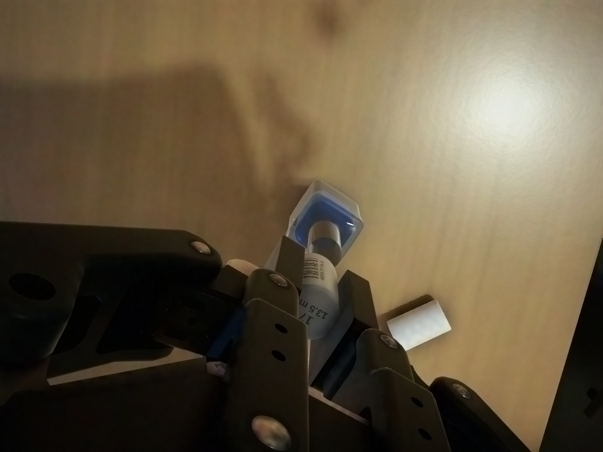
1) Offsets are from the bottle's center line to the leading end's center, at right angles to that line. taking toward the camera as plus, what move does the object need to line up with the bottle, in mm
-2.1 mm
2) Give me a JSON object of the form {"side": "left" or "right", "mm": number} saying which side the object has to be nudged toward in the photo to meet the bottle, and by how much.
{"side": "right", "mm": 4.7}
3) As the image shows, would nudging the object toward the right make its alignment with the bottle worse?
No
